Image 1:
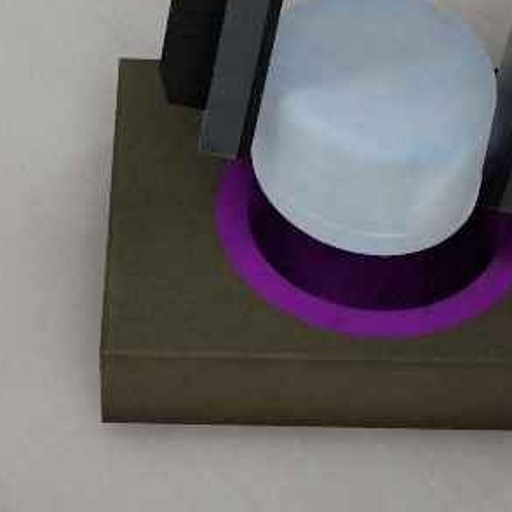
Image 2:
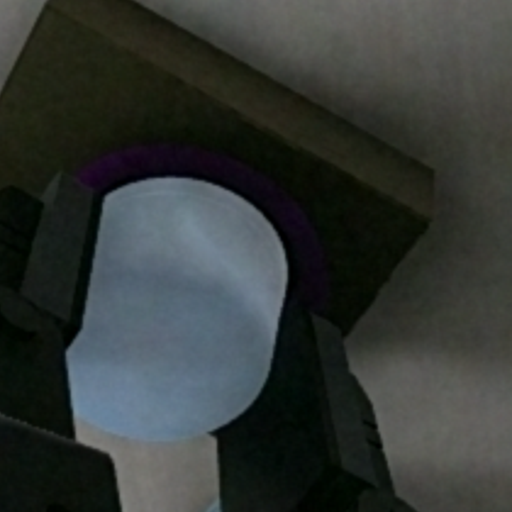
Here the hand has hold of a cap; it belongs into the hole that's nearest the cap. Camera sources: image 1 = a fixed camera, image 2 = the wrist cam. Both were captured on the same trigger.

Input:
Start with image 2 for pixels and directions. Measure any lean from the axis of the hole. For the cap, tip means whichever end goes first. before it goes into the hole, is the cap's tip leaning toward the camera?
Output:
yes

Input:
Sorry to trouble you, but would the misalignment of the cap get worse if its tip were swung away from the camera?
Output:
No

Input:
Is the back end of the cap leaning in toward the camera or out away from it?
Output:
away

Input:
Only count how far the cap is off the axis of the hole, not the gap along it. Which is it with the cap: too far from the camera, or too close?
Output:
Too close to the camera, 4.0 mm.

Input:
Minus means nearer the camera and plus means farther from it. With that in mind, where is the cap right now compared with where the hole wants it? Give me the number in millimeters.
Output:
-4.0 mm

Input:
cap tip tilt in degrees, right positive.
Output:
-8

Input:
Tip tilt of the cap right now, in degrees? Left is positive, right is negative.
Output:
+8°
